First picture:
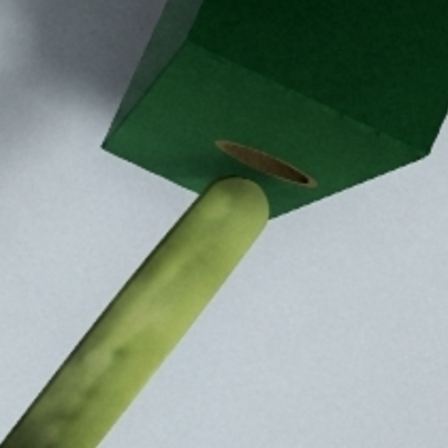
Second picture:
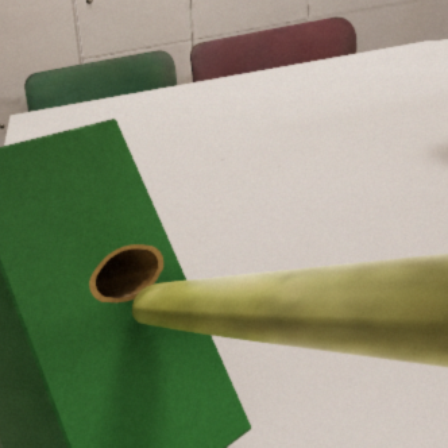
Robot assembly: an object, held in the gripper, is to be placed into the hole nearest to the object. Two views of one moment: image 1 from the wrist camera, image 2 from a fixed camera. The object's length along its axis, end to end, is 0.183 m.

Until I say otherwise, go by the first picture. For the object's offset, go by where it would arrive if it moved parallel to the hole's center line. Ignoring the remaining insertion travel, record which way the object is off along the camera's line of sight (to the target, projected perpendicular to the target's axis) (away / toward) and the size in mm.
Away, 7 mm

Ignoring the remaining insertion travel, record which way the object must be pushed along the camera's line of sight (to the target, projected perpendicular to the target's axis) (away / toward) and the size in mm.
Toward, 7 mm

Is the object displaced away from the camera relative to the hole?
Yes

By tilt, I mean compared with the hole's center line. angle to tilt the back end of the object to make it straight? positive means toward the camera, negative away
-4.9°

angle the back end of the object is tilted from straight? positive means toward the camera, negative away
+4.9°

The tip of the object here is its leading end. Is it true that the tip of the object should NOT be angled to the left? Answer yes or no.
no

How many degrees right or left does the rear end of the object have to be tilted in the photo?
13.4° right.

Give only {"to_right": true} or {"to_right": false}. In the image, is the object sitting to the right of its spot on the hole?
{"to_right": false}

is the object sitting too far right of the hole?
no
